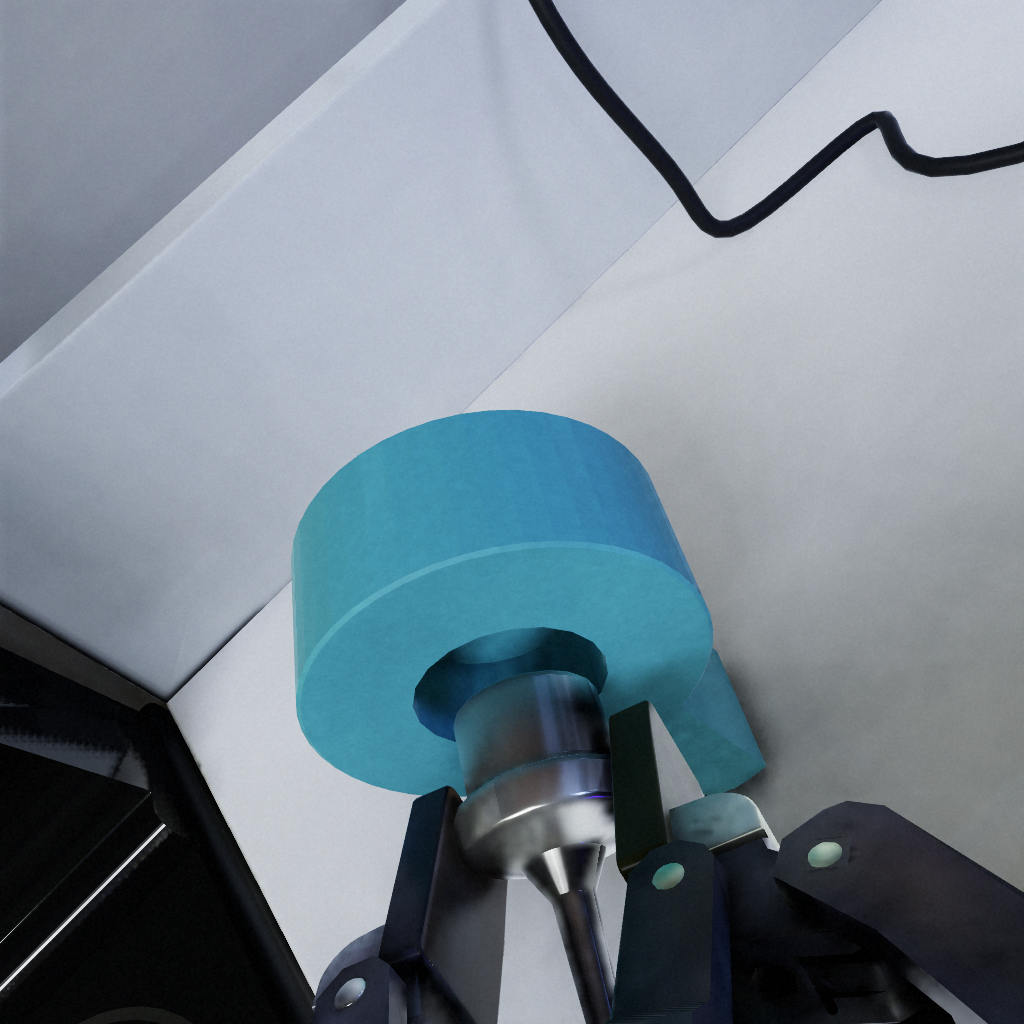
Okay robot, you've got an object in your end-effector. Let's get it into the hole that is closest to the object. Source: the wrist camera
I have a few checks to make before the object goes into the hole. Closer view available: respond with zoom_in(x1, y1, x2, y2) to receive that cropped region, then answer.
zoom_in(290, 434, 880, 1024)
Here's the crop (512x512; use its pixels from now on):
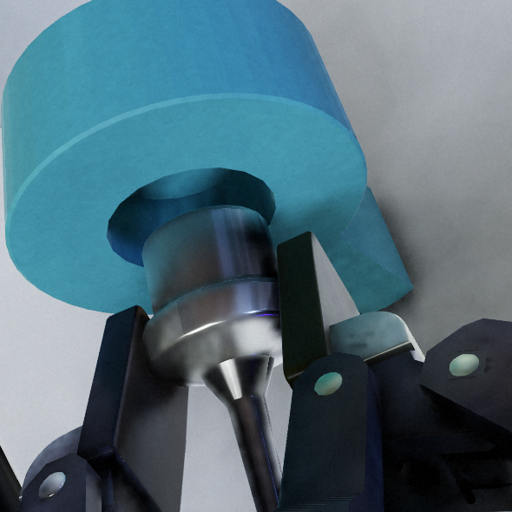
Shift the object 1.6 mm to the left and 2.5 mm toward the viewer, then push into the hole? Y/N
No. Tilt the object's tail end 6 degrees toward the viewer, pivoting on its leading end. Then make that move, and slide it straight in.
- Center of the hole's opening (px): (192, 222)
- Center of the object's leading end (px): (203, 236)
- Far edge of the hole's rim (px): (202, 265)
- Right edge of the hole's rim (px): (276, 202)
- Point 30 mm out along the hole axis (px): (225, 363)
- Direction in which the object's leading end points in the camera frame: [-0.22, -0.75, 0.62]
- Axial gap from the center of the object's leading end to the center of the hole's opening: 2.3 mm
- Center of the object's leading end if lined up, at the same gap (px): (194, 231)
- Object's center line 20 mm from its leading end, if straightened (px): (225, 327)
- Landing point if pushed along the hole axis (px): (201, 227)
